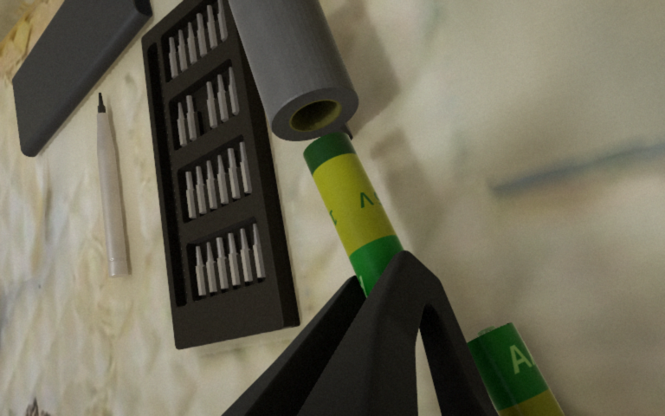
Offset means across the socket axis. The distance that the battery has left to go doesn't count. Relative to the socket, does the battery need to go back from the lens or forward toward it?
Back from the lens, 2.3 mm.
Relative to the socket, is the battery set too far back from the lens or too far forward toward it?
Too far forward toward the lens, 2.3 mm.
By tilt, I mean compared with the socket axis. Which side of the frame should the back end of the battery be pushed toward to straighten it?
Left
